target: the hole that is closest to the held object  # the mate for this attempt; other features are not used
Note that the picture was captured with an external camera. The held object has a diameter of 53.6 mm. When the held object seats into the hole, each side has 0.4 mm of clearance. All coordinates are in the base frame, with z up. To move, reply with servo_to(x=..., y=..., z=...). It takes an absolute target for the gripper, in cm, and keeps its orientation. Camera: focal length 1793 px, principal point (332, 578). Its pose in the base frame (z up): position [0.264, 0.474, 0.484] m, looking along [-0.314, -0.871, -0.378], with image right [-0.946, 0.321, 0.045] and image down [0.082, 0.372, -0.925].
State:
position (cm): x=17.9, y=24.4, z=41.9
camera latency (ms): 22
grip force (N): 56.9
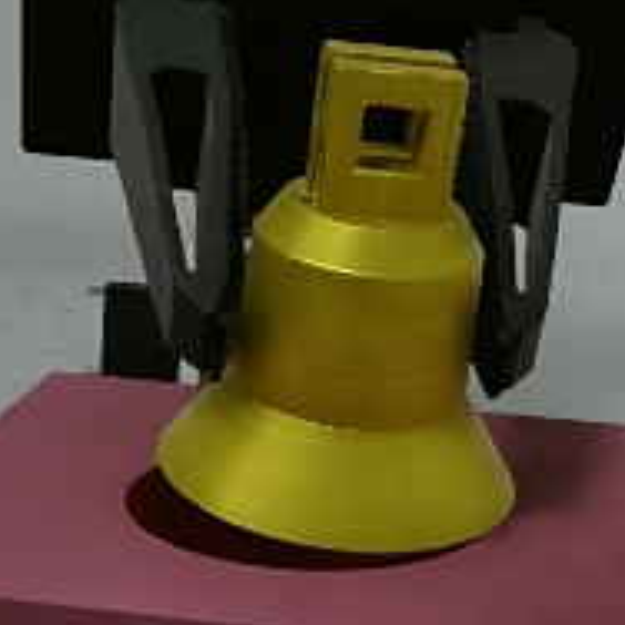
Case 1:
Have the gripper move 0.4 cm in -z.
servo_to(x=17.9, y=24.4, z=41.5)
